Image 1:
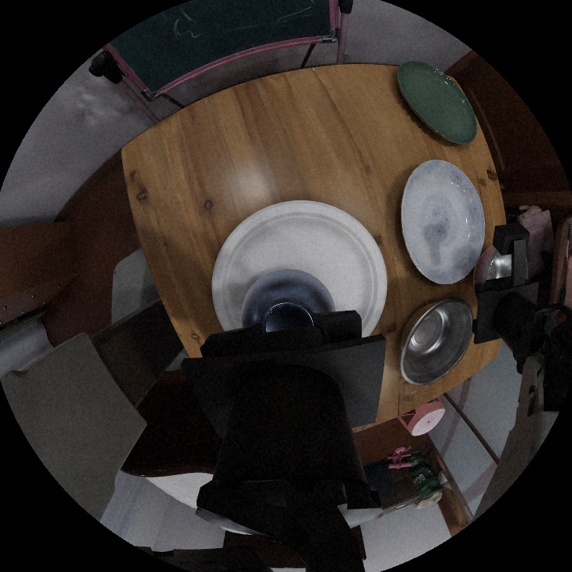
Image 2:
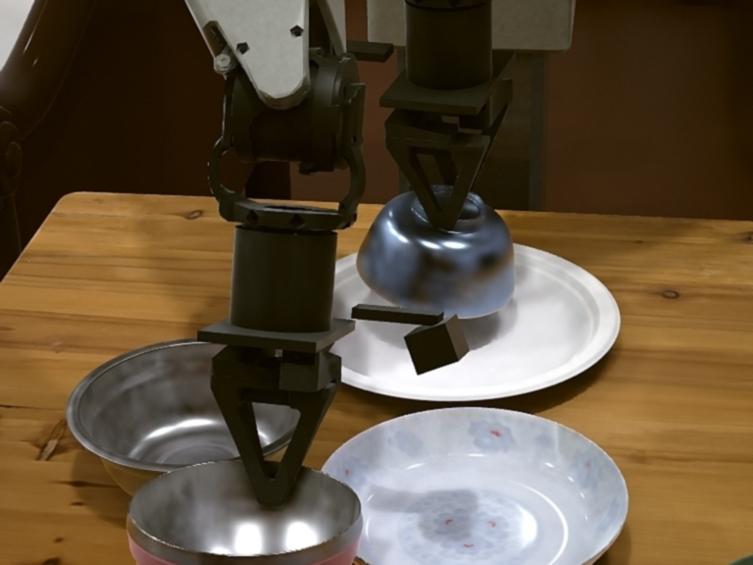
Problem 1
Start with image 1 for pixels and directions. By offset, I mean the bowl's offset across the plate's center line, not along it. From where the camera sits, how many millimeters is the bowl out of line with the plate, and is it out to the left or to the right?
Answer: 19.8 mm, to the left
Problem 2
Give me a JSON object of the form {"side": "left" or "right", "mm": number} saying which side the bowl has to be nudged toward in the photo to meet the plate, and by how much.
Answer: {"side": "right", "mm": 19.8}
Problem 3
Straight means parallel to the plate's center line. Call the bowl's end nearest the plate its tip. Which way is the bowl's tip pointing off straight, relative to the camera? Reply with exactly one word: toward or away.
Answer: away
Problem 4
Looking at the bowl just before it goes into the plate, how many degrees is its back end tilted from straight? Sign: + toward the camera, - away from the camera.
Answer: +12°
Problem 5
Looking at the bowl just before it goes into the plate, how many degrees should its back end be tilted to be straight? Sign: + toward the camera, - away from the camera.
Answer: -12°
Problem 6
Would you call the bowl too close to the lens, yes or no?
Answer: No
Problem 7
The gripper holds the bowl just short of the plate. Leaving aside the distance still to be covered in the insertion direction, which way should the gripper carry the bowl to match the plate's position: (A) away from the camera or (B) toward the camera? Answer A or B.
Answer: B
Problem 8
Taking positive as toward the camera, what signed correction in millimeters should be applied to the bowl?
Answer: +18.7 mm
